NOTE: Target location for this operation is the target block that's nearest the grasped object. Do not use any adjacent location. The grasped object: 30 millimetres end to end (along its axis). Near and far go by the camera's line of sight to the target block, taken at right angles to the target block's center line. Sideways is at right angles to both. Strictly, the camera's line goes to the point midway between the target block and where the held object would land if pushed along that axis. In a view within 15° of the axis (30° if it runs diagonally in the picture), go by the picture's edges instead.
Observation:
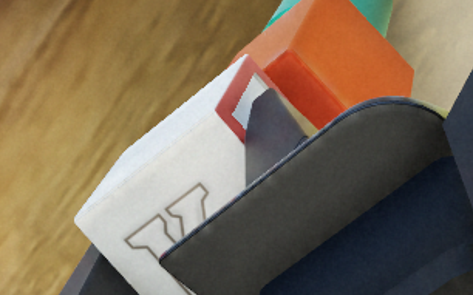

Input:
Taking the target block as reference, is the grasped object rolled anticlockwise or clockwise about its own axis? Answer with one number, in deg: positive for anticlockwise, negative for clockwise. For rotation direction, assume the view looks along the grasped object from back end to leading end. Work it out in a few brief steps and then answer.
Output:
Across its leading end, its midline runs from (184,102) to (289,223)
Matched to the target block, that would run from (182,104) to (291,222)
So it's rolled about 1° clockwise
Final answer: -1
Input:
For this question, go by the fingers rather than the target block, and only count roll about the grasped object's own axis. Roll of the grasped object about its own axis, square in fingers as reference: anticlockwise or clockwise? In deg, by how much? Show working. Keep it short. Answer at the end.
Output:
Across its leading end, its midline runs from (184,102) to (289,223)
Square in the fingers, that would run from (182,103) to (290,222)
So it's rolled about 1° clockwise
Final answer: Clockwise, 1°
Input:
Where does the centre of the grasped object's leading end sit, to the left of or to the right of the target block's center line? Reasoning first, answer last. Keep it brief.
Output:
Leading end at (237,163), target block at (283,157)
Gap along the axis ≈ 5.6 mm
Pushed straight on, it lands at (243,152)
Its miss has a component of 38.7 px to the left
Scale that way ≈ 5.59 px/mm
Offset = 38.7 / 5.59 = 6.9 mm
Final answer: Left
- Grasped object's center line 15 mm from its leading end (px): (220,197)
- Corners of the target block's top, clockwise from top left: (171,144), (289,45), (402,171), (278,263)
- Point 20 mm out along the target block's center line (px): (263,201)
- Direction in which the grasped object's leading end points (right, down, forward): [0.22, -0.28, 0.93]
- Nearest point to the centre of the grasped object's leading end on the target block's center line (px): (278,169)
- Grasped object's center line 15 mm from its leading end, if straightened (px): (218,196)
